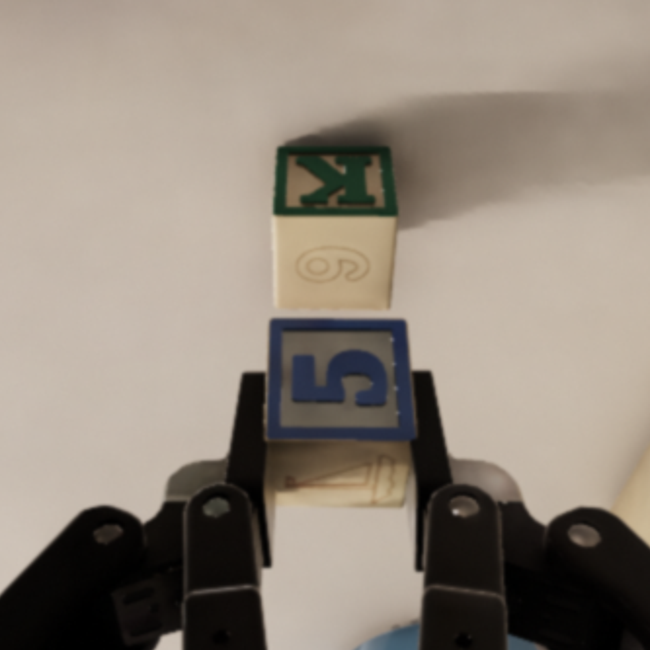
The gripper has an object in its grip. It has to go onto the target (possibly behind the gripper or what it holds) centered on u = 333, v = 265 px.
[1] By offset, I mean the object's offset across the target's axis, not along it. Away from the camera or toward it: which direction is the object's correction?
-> Toward the camera.
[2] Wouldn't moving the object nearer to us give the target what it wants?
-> Yes
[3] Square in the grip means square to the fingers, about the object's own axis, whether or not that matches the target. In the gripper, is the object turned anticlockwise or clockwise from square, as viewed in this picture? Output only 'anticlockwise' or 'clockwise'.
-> clockwise
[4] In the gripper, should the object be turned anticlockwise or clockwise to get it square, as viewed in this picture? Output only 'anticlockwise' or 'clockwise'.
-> anticlockwise
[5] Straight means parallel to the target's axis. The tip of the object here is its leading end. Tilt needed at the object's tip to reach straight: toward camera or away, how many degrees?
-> Away, 10°
